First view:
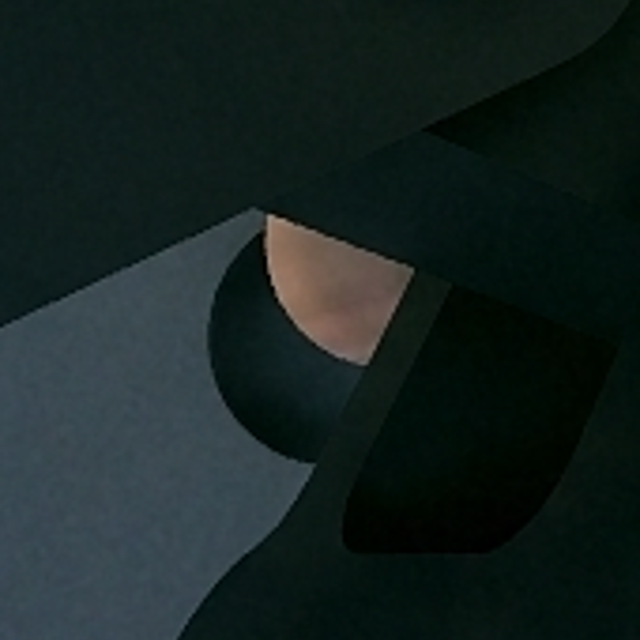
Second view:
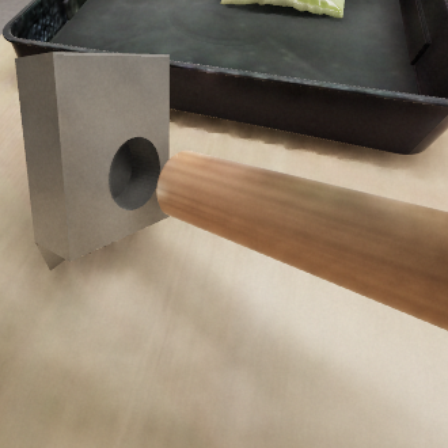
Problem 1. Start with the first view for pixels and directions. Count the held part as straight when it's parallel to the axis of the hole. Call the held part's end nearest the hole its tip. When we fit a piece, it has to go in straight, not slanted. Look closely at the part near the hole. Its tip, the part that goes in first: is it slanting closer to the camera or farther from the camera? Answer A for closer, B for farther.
A
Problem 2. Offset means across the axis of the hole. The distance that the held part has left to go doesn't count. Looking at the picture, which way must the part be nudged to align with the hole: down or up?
Down
